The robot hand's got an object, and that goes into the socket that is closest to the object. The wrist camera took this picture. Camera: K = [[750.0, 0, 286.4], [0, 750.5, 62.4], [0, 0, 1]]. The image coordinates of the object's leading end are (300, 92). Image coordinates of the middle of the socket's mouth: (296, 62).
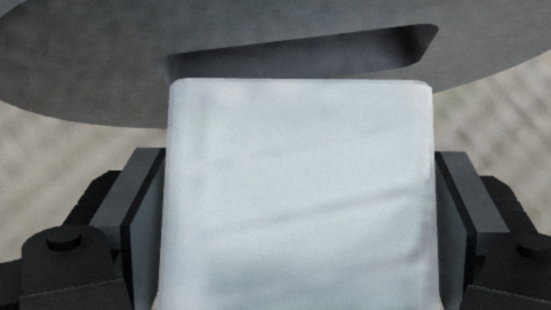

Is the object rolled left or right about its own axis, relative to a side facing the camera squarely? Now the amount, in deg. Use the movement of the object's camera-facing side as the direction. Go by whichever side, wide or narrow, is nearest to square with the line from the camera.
left, 1°

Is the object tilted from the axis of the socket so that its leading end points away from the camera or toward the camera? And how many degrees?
toward, 1°

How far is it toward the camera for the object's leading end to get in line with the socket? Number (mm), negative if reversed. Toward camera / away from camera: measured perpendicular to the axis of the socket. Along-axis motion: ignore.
-0.3
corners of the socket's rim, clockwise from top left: (148, 56), (444, 20), (416, 66), (173, 96)
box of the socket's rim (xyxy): [148, 20, 444, 96]
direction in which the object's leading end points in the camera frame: [0.02, -0.97, 0.26]
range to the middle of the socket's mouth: 16.0 cm
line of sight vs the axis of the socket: 74°
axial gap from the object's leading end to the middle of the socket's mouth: 6.8 mm
